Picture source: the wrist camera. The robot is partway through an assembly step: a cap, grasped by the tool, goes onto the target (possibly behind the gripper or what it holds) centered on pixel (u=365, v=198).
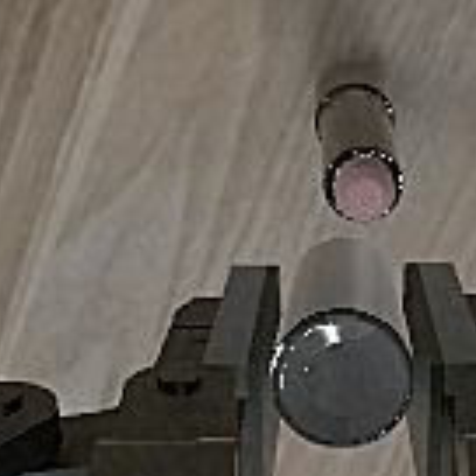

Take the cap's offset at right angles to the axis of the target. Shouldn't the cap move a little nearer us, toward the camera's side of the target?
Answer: Yes

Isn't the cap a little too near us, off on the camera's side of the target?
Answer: No

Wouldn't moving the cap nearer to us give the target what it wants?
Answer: Yes

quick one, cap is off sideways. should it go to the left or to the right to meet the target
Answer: to the right

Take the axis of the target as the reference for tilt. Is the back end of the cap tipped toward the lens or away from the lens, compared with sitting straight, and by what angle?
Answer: Toward the lens, 15°
